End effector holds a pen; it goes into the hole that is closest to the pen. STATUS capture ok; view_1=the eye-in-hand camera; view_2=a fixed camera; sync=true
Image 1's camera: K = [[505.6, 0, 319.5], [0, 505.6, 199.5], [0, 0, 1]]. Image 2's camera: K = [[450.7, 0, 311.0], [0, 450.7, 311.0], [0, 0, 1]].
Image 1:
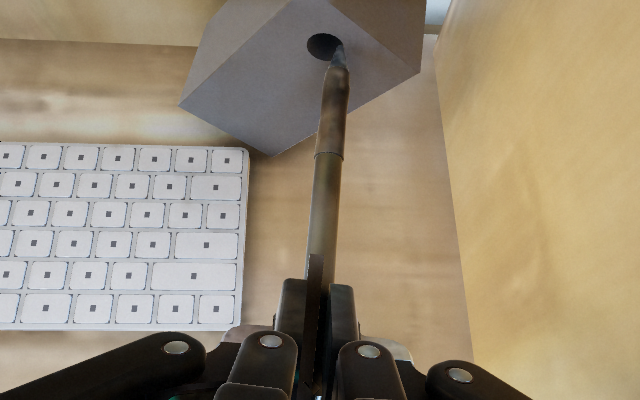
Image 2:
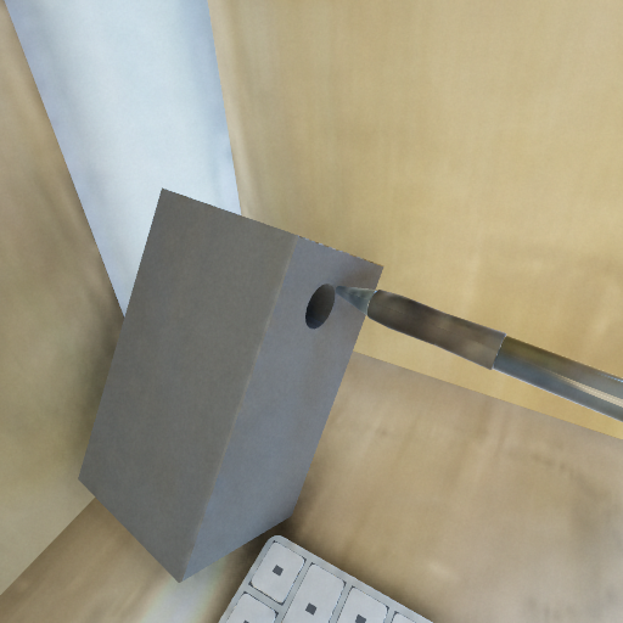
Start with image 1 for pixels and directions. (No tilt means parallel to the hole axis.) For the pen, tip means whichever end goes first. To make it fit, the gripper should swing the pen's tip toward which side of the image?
Right
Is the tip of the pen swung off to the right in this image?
No.
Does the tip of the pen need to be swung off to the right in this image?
Yes.
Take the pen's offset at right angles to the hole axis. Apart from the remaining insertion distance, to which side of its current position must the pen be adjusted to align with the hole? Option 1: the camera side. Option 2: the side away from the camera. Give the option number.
2
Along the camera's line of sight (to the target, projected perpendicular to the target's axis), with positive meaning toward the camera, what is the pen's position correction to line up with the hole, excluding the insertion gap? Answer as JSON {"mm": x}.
{"mm": -4}
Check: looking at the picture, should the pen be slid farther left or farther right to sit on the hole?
Farther left
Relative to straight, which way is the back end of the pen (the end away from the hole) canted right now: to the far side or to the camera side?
Far side
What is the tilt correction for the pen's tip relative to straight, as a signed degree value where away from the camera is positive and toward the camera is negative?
+2°
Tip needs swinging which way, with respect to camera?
Away from the camera.
